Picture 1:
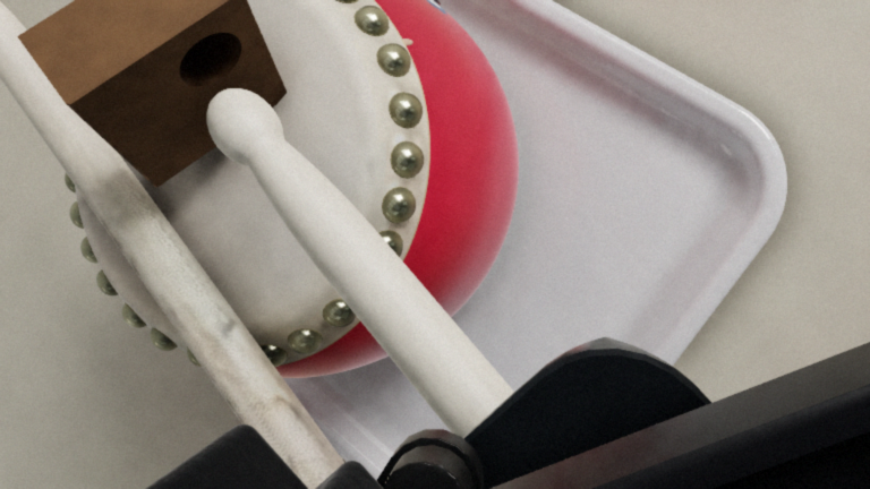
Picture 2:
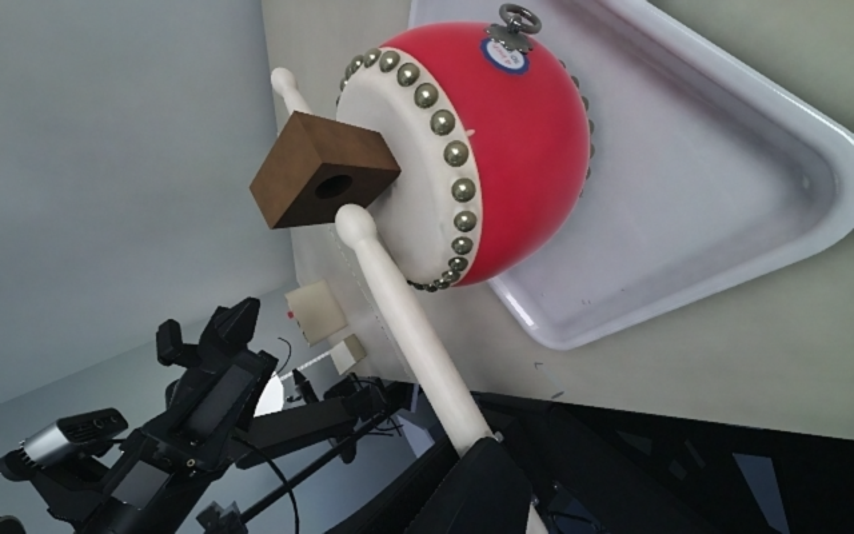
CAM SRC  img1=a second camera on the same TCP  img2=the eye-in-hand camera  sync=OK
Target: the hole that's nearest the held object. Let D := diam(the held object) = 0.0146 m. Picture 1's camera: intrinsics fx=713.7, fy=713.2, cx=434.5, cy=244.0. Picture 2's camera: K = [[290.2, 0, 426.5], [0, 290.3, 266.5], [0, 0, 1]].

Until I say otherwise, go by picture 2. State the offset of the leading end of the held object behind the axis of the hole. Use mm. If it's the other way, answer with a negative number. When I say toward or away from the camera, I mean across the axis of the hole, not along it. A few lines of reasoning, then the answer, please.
Picture 2: leading end at (344,206), hole at (334,187)
Picture 1: leading end at (219,97), hole at (211,60)
Let g be the gap along the axis, d the offset away from picture 2's camera, and s the offset to the right in picture 2
s ≈ 0.0 mm
In picture 2 it looks 8.0 mm out along the axis: 0.89 g + 0.45 d = 8.0
In picture 1 it looks -3.7 mm across the axis (right is positive): -0.74 d + 0.67 s = -3.7
Solving: g = 6.5 mm, d = 5.0 mm
So: +5.0
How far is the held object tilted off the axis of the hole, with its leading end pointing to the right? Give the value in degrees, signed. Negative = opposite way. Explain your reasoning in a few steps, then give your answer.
Leading end at (344,206)
50 mm back along its center line: (406,318)
If it were straight, that would be at (405,318)
The difference has a component of 1.2 px to the right
At about 2.67 px/mm, that's 1.2 / 2.67 = 0.4 mm
Its back end leans asin(0.4 / 50) = 0° that way
So: 0
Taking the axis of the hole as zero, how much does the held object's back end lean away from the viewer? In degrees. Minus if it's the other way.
-1
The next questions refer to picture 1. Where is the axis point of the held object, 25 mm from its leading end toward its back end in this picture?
(286,176)
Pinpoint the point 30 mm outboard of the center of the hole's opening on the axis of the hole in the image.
(289,157)
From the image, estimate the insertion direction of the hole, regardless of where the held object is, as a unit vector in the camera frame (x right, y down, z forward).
[-0.62, -0.74, 0.24]
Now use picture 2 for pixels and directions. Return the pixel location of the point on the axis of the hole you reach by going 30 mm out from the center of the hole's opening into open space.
(371,255)
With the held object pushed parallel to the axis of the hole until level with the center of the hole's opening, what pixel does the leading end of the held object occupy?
(337,192)
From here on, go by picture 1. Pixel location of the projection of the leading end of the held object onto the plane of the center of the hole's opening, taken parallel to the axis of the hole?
(204,77)
